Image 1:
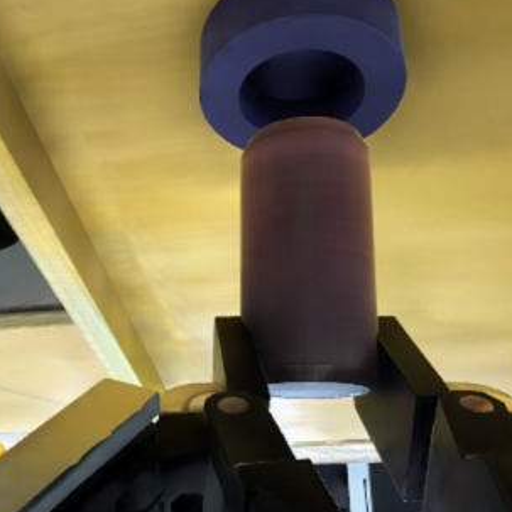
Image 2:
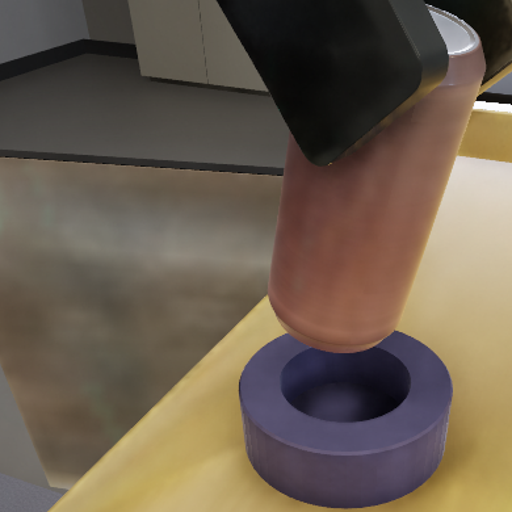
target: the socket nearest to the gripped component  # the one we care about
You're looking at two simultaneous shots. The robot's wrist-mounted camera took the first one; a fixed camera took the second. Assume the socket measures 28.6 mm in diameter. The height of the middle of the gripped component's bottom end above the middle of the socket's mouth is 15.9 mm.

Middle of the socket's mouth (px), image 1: [300, 95]
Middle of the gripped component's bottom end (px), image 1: [303, 142]
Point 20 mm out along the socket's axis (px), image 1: [305, 166]
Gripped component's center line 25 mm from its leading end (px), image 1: [306, 252]
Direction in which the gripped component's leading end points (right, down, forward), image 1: [0.03, -0.97, 0.24]
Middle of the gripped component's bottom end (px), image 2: [332, 313]
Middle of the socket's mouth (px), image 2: [345, 379]
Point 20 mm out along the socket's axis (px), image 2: [345, 299]
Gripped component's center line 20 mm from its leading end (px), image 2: [352, 228]
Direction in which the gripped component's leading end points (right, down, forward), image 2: [-0.16, 0.65, 0.74]
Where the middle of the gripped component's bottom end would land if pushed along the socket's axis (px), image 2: [332, 375]
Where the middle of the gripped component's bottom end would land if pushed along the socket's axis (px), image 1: [300, 86]

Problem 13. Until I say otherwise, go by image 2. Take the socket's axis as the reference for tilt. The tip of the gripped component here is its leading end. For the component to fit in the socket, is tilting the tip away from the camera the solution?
No

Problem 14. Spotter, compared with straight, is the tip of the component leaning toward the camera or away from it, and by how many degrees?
Away from the camera, 7.1°

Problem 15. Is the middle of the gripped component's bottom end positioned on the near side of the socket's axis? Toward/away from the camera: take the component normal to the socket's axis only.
No

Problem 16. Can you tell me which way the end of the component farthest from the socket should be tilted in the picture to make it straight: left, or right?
Left

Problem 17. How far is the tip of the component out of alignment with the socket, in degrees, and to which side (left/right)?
10.9 degrees, left

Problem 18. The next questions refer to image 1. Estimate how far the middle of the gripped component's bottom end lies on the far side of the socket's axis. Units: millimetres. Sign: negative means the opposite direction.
-3
